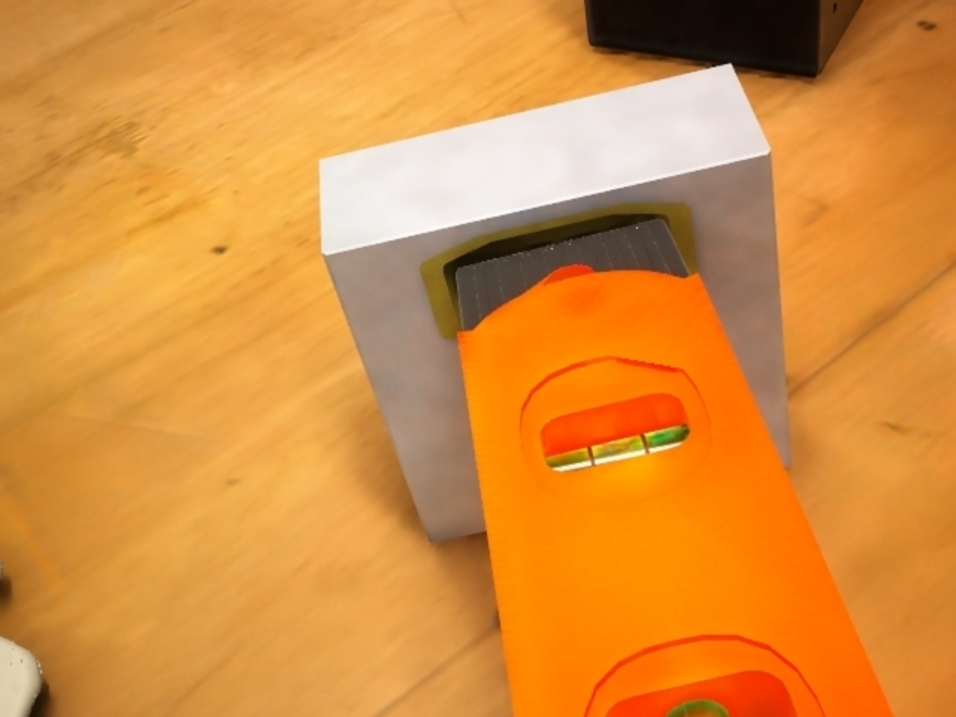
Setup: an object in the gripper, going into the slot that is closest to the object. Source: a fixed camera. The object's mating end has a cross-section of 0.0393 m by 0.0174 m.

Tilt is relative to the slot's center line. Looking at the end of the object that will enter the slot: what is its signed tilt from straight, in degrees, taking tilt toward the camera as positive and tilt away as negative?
-8°
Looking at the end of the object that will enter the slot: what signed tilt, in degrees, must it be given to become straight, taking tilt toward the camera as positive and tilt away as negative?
8°
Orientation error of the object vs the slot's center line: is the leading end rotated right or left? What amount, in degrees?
left, 1 deg
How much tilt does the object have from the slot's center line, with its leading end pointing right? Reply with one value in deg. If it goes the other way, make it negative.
-1
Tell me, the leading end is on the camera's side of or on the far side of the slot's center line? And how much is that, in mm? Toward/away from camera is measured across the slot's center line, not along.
camera's side, 6.0 mm
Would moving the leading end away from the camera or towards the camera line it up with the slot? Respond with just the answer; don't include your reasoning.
away
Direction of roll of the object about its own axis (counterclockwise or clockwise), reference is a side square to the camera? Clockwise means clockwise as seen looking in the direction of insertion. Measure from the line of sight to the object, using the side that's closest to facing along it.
clockwise
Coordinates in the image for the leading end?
(562, 259)
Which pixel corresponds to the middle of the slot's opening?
(560, 271)
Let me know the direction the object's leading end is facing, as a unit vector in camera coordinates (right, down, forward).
[-0.09, -0.57, 0.81]
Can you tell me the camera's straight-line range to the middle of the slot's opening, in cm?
25.6 cm
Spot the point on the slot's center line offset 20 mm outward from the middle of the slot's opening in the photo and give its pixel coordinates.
(577, 341)
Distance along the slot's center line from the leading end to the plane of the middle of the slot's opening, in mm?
3.9 mm
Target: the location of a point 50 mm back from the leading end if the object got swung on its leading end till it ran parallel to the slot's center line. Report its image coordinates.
(608, 456)
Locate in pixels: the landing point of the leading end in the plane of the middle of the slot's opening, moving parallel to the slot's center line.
(558, 246)
